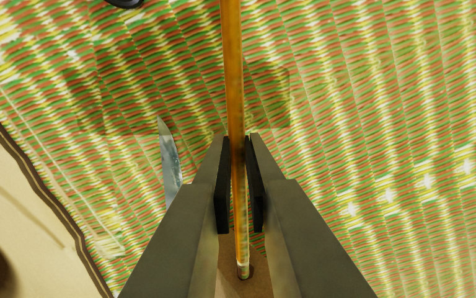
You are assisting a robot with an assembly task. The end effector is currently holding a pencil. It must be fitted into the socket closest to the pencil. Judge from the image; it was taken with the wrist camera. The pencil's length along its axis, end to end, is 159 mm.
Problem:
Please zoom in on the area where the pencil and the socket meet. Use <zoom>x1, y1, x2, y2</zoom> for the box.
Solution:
<zoom>190, 198, 290, 298</zoom>
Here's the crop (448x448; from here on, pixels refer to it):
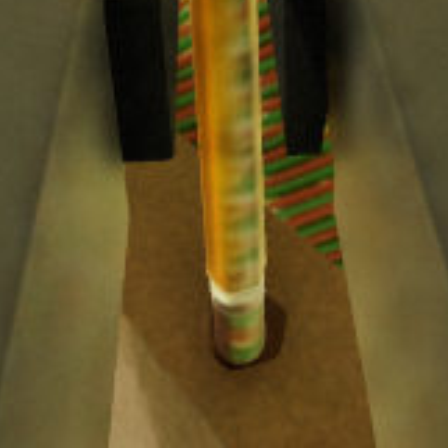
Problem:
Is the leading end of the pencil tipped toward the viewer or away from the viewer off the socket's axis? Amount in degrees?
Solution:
away, 6 deg
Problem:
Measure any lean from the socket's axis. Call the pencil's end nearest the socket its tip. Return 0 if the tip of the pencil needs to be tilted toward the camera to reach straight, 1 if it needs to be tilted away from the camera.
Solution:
0
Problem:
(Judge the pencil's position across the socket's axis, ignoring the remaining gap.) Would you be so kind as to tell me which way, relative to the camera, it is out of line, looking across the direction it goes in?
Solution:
Toward the camera
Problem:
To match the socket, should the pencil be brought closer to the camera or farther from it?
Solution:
Farther
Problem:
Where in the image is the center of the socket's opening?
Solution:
(242, 325)
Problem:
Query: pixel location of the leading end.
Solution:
(240, 343)
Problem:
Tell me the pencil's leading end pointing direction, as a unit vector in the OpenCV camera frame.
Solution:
[0.05, 0.95, 0.30]
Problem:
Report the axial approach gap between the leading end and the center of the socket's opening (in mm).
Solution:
1.8 mm
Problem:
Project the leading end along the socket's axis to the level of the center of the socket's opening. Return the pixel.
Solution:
(241, 354)
